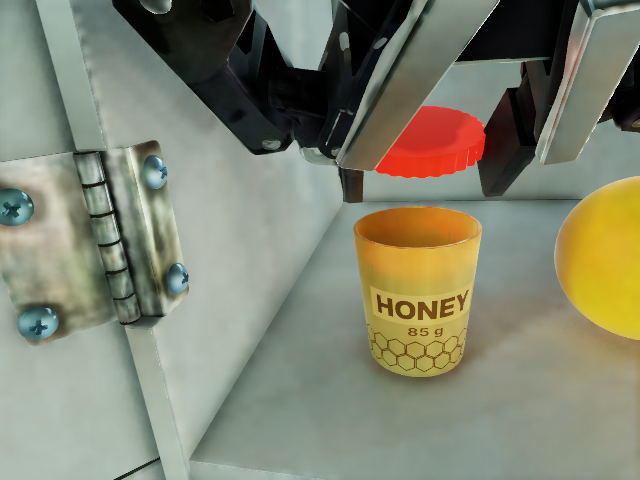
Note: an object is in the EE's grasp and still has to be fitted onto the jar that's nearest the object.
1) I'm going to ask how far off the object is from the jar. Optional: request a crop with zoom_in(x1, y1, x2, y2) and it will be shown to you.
zoom_in(320, 90, 560, 330)
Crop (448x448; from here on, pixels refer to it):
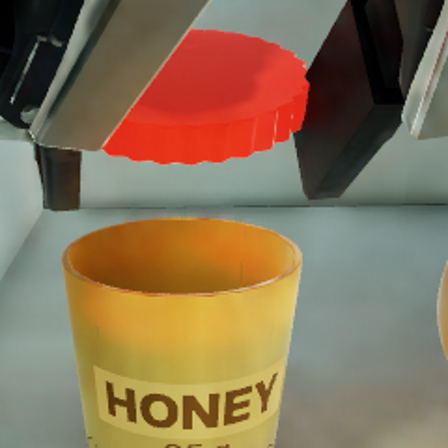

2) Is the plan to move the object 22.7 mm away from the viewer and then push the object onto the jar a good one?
Not yet. That move goes the wrong way. Swing the object's back end 2.5° to the left and 15.1° away from the viewer, pivoting on its lower end. Move the object 22.7 mm toward the viewer. Then slide it straight on.
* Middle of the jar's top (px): (178, 251)
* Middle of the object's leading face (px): (179, 107)
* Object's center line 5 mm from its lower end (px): (180, 84)
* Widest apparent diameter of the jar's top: 242 px
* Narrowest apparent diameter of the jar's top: 80 px
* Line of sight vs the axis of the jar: 70.3°
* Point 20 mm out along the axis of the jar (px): (178, 149)

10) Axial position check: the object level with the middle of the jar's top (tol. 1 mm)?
No
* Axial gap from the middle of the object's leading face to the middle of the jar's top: 23.7 mm
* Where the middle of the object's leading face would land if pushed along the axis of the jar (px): (179, 216)
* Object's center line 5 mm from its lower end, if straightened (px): (179, 82)
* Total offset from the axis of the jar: 22.7 mm
